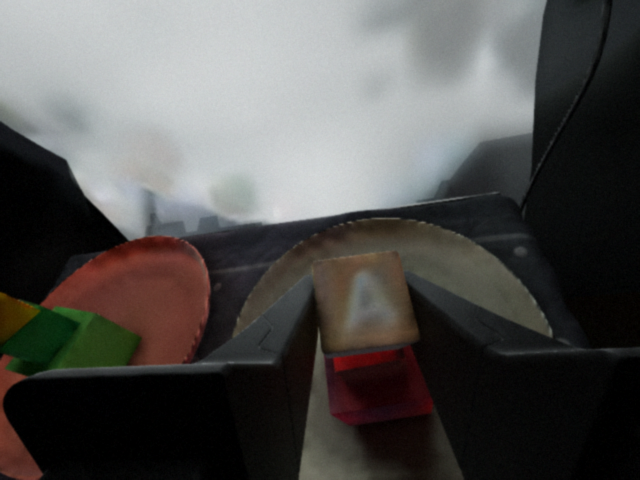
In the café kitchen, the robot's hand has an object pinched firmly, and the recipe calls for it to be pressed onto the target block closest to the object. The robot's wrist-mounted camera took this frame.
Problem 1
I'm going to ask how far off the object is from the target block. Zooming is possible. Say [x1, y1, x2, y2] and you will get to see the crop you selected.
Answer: [270, 230, 440, 400]
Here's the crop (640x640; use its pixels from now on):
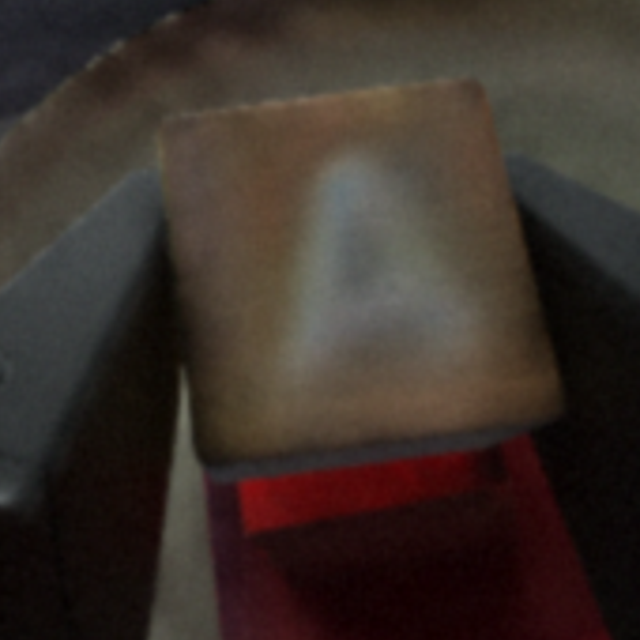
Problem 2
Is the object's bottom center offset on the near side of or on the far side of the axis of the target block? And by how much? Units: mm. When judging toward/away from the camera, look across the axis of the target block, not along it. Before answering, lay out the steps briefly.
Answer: Bottom at (327, 320), target block at (349, 378)
Gap along the axis ≈ 16.9 mm
Pushed straight on, it lands at (350, 377)
Its miss has a component of 0.3 px to the near side
Scale that way ≈ 8.34 px/mm
Offset = 0.3 / 8.34 = 0.0 mm
=> 0.0 mm
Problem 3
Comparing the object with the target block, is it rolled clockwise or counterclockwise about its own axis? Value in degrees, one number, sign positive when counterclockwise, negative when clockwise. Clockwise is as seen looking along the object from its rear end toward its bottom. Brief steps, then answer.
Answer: Across its bottom, its midline runs from (191, 338) to (464, 302)
Matched to the target block, that would run from (192, 342) to (463, 298)
So it's rolled about 1° clockwise
=> -1
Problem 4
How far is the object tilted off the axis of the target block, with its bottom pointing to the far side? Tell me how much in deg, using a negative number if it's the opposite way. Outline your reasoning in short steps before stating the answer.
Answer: Bottom at (327, 320)
20 mm back along its center line: (341, 279)
If it were straight, that would be at (294, 233)
The difference has a component of 55.4 px to the near side
At about 10.02 px/mm, that's 55.4 / 10.02 = 5.5 mm
Its rear end leans asin(5.5 / 20) = 16° that way, so its bottom points to the far side
=> 16
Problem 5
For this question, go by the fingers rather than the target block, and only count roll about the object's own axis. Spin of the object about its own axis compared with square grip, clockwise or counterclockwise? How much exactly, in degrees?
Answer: 5 deg counterclockwise
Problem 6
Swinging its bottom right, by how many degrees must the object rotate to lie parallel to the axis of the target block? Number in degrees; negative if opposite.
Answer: 7
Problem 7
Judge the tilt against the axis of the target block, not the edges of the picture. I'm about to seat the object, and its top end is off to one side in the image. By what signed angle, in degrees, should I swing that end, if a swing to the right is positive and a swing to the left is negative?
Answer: -7°
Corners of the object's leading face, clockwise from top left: (175, 206), (434, 171), (497, 447), (209, 486)
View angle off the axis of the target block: 21 deg
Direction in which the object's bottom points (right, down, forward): [0.06, 0.42, 0.91]
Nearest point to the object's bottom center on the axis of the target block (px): (326, 320)
